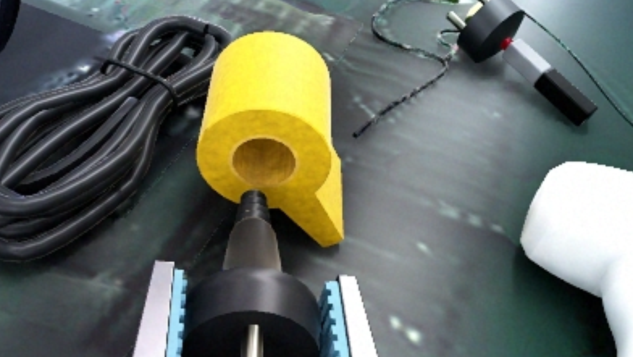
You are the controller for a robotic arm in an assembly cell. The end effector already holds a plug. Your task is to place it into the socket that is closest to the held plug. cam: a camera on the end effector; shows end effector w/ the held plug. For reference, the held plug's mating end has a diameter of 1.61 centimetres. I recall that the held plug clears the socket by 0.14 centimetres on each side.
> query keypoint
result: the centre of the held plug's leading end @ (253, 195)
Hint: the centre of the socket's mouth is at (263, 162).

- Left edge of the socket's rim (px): (232, 159)
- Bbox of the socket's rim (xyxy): [232, 138, 295, 185]
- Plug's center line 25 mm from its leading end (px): (252, 247)
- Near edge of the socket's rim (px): (266, 138)
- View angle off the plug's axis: 35°
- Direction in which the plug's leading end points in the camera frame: [-0.04, -0.57, 0.82]
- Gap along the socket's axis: 2.4 mm
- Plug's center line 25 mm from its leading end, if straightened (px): (247, 258)
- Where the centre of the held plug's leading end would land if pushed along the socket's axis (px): (254, 189)
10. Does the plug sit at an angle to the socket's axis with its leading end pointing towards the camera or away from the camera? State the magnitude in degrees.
10° away
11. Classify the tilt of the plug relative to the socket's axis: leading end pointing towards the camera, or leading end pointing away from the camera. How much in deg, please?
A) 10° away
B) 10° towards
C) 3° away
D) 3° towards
A
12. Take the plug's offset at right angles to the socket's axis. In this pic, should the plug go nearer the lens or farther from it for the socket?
Nearer
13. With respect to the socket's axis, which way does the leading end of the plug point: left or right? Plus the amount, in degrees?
3° left
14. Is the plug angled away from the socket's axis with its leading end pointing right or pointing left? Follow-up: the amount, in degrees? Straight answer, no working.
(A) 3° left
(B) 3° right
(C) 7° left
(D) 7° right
A
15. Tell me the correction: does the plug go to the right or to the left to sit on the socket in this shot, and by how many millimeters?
To the right, 2.1 millimeters
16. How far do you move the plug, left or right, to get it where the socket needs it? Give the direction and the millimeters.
2.1 mm right
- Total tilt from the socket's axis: 10°
